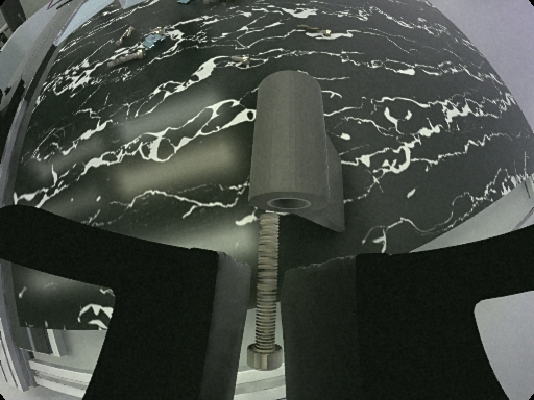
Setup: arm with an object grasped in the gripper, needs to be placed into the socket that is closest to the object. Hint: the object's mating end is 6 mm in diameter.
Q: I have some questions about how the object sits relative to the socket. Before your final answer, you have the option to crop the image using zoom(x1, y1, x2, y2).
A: zoom(180, 170, 340, 330)
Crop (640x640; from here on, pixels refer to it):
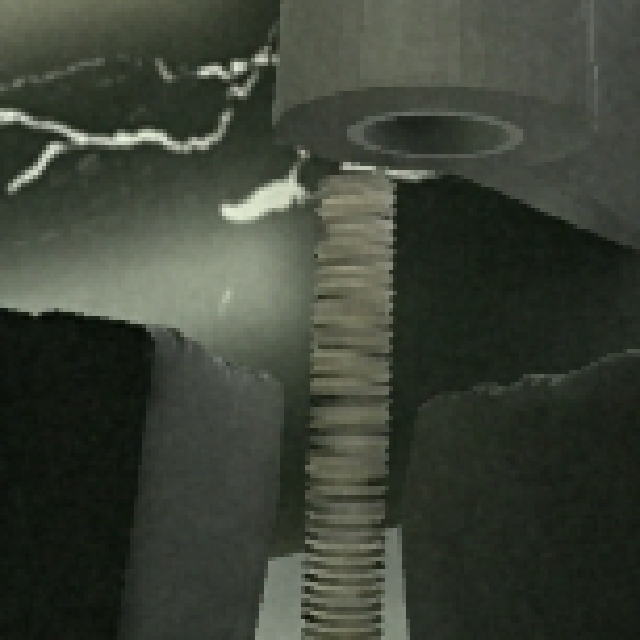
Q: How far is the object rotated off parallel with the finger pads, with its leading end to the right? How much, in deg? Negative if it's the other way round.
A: -1.9
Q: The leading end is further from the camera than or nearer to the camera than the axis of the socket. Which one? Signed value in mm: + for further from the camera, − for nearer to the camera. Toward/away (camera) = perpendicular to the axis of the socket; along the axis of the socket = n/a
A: -2
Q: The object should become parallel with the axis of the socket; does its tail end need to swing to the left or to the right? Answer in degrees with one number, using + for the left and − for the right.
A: 1.0
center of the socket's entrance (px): (435, 136)
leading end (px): (356, 177)
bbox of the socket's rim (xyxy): [359, 115, 510, 154]
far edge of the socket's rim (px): (431, 155)
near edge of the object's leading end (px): (355, 166)
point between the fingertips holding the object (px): (349, 411)
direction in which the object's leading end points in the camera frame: [0.03, -0.95, 0.31]
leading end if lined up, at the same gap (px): (433, 186)
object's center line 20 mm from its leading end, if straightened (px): (343, 444)
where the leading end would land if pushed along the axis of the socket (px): (358, 125)
